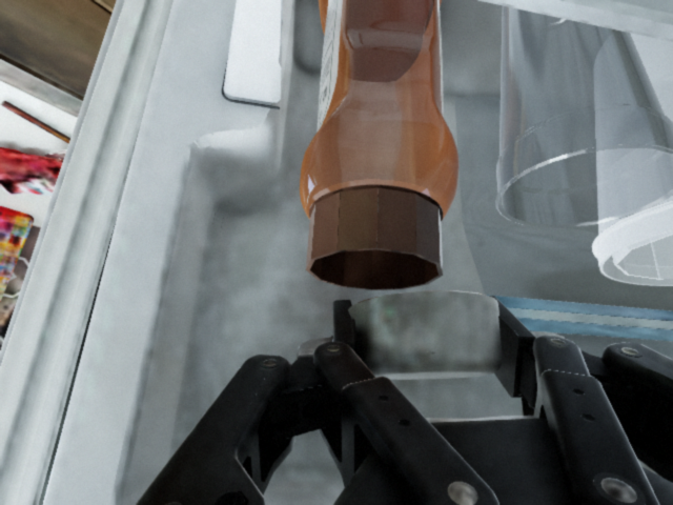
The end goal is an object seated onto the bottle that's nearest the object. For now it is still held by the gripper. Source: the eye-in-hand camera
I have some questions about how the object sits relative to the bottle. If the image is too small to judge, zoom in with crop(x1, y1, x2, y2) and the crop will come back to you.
crop(240, 120, 600, 480)
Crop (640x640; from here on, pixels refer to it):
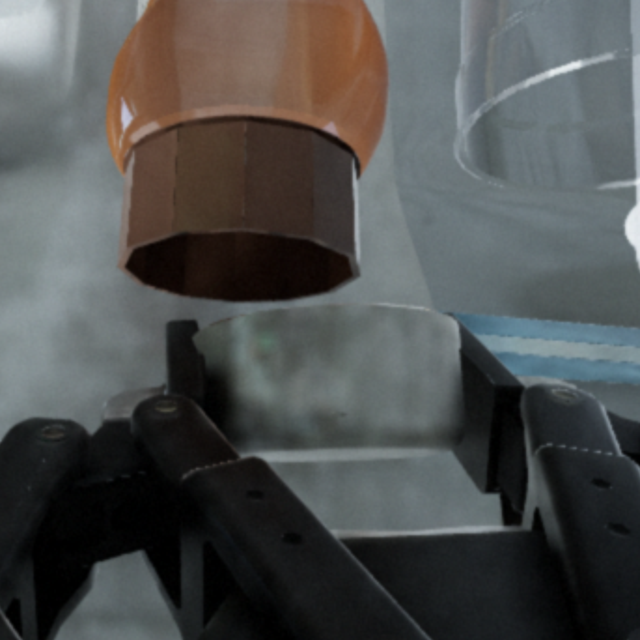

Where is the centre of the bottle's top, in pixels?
[236, 272]

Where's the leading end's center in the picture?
[320, 335]

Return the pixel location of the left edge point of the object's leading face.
[191, 341]

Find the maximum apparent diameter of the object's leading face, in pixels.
265 px

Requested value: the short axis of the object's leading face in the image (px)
55 px

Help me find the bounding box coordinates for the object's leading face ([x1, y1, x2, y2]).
[191, 302, 456, 359]

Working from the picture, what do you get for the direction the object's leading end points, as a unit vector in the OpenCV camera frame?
[-0.01, -0.94, 0.34]

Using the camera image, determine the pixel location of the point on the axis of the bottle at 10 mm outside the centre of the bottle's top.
[235, 321]

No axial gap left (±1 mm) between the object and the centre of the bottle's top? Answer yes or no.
No

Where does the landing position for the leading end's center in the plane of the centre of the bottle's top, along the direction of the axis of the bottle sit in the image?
[320, 294]

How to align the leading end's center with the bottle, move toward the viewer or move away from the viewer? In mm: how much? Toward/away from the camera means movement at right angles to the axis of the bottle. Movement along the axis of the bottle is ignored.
Toward, 15 mm

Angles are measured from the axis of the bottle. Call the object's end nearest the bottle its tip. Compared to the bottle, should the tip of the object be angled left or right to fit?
Right.

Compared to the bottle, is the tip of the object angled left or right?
Left.

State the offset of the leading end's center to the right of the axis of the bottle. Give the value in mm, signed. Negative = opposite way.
17

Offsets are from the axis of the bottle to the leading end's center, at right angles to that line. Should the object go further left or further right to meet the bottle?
left

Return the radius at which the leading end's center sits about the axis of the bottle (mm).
23 mm
